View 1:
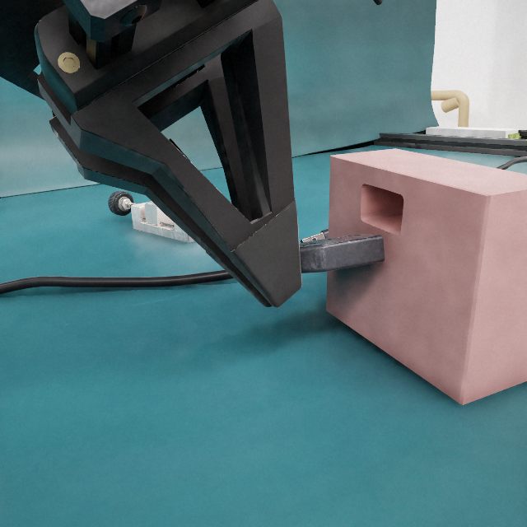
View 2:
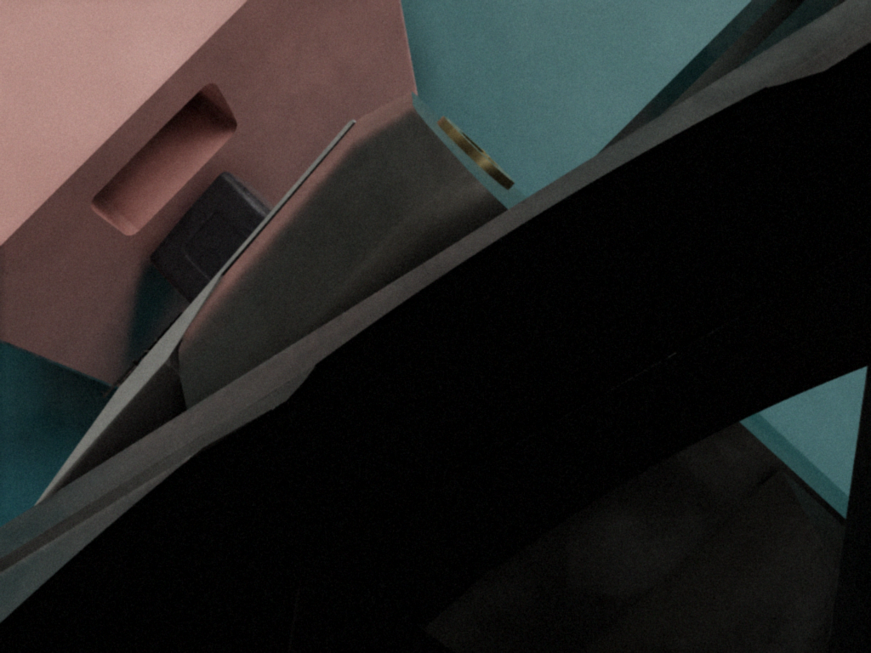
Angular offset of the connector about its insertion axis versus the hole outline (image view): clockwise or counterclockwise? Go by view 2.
counterclockwise
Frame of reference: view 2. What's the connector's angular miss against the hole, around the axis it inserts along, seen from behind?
14 degrees counterclockwise
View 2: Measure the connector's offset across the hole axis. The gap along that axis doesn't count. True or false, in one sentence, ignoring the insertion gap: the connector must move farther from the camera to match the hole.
False, it must not move farther from the camera.
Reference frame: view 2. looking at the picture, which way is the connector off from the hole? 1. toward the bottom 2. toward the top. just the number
1
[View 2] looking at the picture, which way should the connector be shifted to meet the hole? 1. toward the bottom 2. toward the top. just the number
2
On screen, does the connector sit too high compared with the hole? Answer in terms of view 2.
No
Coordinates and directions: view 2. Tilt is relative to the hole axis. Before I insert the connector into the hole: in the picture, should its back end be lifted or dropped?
Lifted
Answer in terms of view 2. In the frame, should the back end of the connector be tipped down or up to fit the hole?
up
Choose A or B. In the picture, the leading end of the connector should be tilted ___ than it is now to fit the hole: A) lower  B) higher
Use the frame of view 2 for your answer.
A
